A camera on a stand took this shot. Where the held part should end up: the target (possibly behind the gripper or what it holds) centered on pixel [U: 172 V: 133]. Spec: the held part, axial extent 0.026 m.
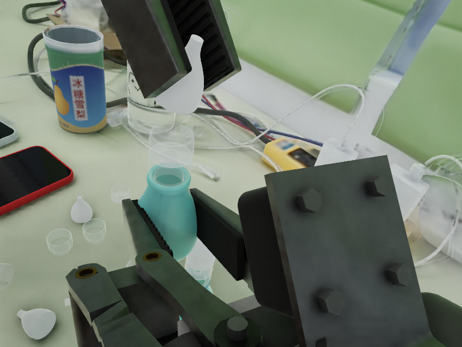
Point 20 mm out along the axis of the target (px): [175, 90]
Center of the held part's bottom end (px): [174, 97]
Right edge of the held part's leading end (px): [197, 105]
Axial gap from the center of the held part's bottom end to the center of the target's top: 16.9 mm
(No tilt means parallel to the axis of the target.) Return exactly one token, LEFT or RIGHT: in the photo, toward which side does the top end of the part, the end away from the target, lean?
RIGHT
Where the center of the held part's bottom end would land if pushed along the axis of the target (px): [171, 133]
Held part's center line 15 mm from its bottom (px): [186, 65]
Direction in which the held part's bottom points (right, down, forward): [-0.41, 0.64, 0.65]
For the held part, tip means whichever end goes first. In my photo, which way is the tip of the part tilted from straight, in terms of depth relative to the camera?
Away from the camera
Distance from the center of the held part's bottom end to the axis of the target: 0.4 mm
